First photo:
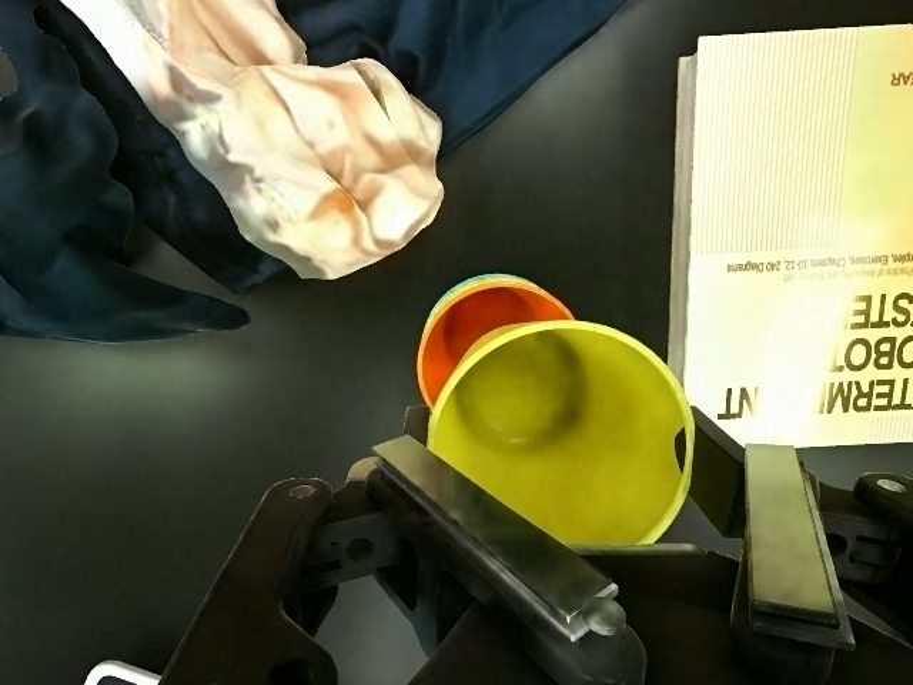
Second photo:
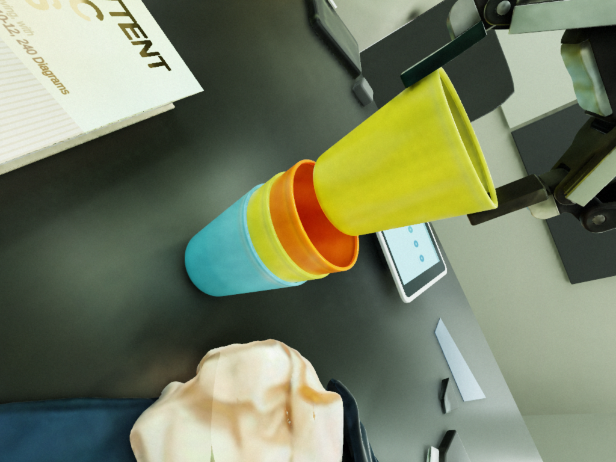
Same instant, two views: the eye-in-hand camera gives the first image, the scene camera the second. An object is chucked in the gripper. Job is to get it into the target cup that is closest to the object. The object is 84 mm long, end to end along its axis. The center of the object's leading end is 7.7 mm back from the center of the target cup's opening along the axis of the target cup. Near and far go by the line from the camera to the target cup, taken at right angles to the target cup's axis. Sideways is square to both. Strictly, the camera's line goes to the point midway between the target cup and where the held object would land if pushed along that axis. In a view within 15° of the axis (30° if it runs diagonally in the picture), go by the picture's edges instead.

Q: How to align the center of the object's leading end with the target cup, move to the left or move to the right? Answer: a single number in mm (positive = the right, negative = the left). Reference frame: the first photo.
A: -3

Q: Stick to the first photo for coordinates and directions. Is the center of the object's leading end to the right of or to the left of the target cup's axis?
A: right

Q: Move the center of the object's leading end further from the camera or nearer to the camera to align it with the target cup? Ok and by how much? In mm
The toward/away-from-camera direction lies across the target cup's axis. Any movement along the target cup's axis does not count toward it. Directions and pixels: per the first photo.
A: 8 mm nearer

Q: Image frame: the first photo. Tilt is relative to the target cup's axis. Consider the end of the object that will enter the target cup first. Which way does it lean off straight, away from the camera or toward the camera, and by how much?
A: Away from the camera, 3.2°

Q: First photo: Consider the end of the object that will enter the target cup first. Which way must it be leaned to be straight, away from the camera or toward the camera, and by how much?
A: Toward the camera, 3.2°
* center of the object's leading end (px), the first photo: (518, 386)
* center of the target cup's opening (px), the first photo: (502, 367)
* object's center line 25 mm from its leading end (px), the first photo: (528, 401)
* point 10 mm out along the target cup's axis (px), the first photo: (505, 373)
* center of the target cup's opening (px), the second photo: (329, 213)
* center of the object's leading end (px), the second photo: (336, 196)
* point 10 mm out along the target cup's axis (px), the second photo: (341, 207)
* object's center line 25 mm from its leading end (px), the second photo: (369, 181)
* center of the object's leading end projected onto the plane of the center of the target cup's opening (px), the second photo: (326, 201)
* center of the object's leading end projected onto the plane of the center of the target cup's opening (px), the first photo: (516, 381)

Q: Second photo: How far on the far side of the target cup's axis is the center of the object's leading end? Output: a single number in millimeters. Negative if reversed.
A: 4
